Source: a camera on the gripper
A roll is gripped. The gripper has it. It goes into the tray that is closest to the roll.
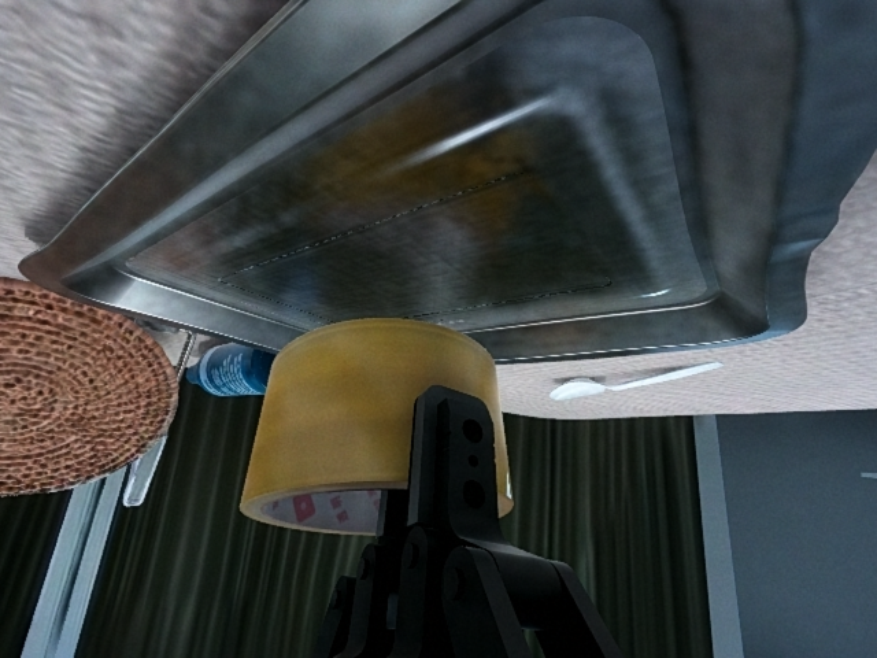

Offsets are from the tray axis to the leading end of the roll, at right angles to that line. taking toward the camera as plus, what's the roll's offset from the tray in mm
-18.8 mm
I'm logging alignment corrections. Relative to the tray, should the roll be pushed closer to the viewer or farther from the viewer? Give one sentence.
It should be pushed closer to the viewer.
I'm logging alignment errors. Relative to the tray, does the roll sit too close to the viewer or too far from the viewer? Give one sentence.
It sits too far from the viewer.
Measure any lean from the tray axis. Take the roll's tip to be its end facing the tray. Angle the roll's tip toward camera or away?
toward
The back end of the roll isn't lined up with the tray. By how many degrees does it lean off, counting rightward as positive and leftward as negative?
+3°
